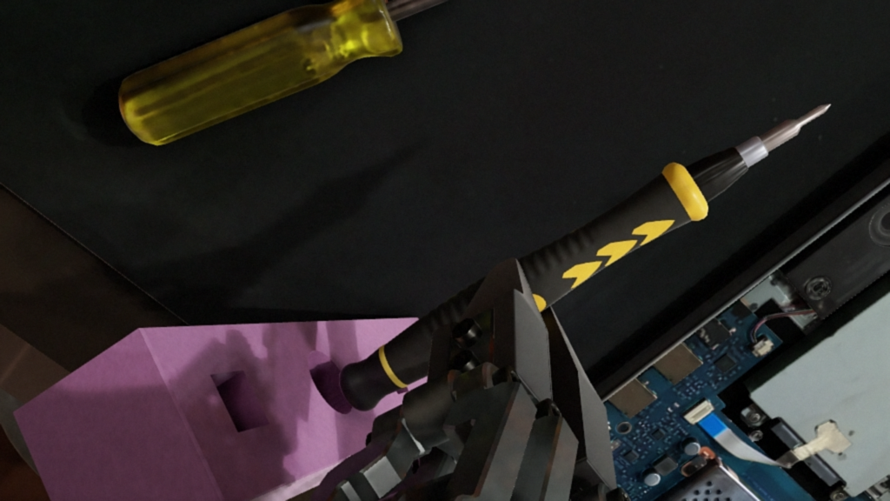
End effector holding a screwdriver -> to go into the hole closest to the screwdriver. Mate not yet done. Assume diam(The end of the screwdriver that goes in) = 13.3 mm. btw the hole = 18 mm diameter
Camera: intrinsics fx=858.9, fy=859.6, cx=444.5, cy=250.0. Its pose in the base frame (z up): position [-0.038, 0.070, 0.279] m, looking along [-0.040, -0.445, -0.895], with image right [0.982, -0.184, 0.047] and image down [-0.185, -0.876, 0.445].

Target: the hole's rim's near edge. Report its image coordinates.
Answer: (317, 389)

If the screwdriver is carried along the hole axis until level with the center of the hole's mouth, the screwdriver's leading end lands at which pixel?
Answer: (346, 394)

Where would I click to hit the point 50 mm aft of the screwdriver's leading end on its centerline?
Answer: (514, 293)

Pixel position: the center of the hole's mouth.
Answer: (330, 381)

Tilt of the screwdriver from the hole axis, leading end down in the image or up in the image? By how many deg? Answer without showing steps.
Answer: 0°

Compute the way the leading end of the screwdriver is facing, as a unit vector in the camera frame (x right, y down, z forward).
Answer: [-0.82, 0.52, 0.23]

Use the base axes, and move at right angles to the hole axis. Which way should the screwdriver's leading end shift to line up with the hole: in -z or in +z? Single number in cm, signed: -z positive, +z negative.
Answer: -0.2

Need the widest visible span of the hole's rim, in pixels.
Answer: 72 px

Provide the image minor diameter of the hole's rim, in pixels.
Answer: 29 px

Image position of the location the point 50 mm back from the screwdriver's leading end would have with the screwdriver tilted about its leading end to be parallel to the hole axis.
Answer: (514, 293)

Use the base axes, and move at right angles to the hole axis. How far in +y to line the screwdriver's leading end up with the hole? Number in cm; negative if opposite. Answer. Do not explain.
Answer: +0.6

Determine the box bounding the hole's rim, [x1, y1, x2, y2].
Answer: [307, 350, 352, 414]

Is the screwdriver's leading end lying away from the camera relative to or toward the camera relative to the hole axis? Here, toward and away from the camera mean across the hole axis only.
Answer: Away

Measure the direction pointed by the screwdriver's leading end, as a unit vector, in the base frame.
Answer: [-0.91, -0.40, -0.01]

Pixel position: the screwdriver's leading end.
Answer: (349, 392)

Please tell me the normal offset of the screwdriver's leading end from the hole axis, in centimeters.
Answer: 0.7 cm
